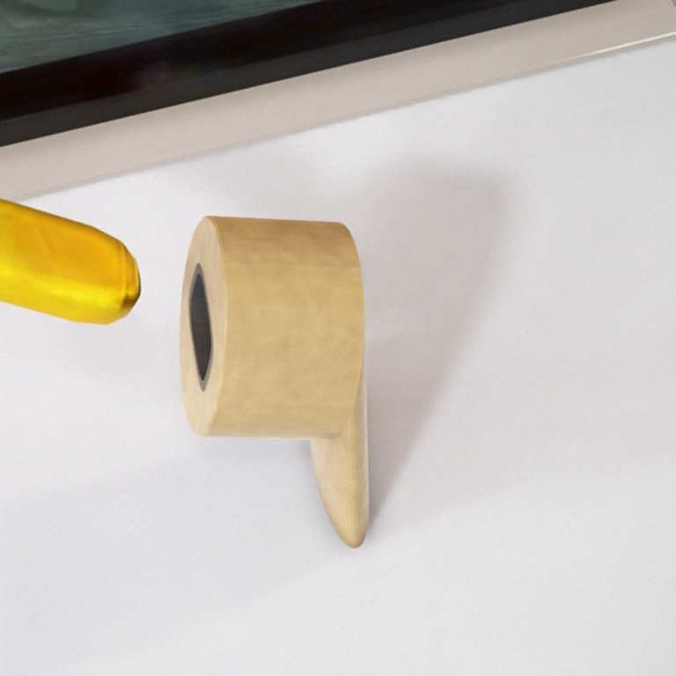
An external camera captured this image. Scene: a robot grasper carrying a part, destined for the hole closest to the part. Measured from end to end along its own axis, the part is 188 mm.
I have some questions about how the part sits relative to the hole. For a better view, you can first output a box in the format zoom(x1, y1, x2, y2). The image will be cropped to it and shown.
zoom(10, 160, 310, 460)
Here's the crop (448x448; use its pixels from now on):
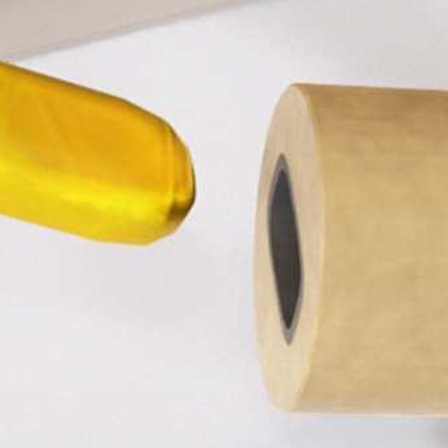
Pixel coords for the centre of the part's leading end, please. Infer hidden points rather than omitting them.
(191,192)
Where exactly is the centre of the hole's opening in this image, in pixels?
(285,248)
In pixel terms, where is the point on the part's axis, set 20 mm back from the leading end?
(84,161)
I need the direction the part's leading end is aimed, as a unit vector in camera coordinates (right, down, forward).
[0.88, 0.25, 0.40]
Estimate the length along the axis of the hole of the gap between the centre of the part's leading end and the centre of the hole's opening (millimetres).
18.0
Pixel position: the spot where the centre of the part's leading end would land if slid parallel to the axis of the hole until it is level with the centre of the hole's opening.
(292,196)
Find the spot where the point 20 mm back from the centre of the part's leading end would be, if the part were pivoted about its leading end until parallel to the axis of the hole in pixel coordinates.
(76,188)
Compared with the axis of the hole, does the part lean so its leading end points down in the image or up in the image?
Down
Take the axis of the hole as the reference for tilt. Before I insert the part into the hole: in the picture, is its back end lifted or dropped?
Lifted
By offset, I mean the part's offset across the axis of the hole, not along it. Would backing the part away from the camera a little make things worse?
No
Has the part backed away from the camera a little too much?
No
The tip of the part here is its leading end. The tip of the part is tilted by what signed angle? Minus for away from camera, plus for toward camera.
-8°
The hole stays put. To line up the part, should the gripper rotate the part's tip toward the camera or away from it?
Rotate the tip 8° toward the camera.
